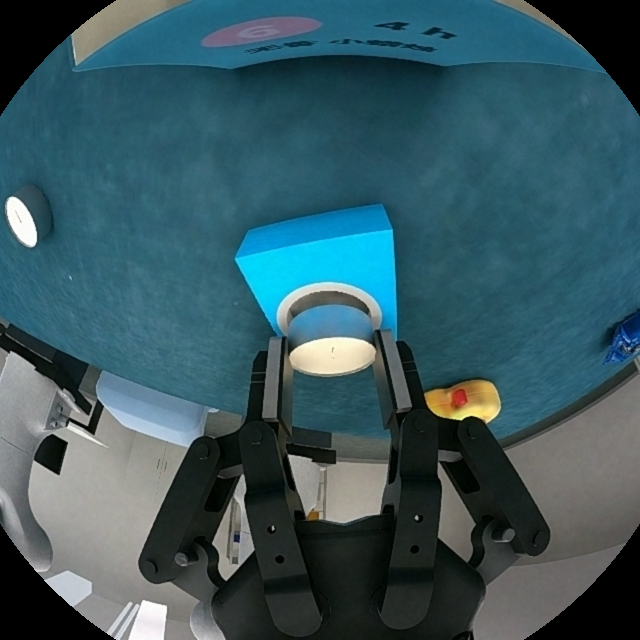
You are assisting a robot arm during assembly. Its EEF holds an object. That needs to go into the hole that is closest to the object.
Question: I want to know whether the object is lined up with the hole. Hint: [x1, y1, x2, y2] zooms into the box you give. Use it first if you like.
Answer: [230, 240, 420, 430]
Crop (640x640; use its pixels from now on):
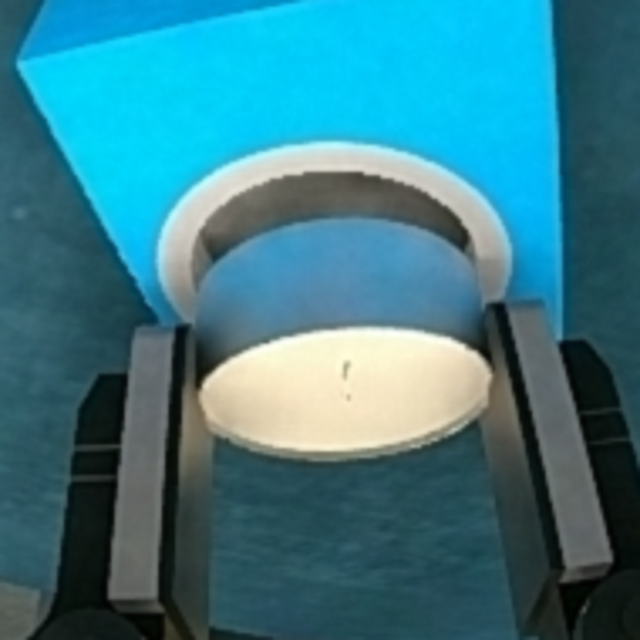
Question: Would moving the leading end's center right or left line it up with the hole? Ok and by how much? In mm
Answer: left, 0.6 mm
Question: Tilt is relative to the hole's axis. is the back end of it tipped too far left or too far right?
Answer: right
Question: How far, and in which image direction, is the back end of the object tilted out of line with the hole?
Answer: 4° to the right
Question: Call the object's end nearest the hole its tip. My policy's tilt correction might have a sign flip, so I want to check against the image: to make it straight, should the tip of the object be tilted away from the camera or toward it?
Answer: The tip should be tilted away from the camera.
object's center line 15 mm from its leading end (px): [345, 403]
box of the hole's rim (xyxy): [189, 172, 478, 359]
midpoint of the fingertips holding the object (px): [345, 391]
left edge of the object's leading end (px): [197, 309]
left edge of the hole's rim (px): [190, 275]
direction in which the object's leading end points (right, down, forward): [-0.04, -0.82, 0.56]
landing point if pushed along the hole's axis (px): [338, 278]
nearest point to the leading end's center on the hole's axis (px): [333, 301]
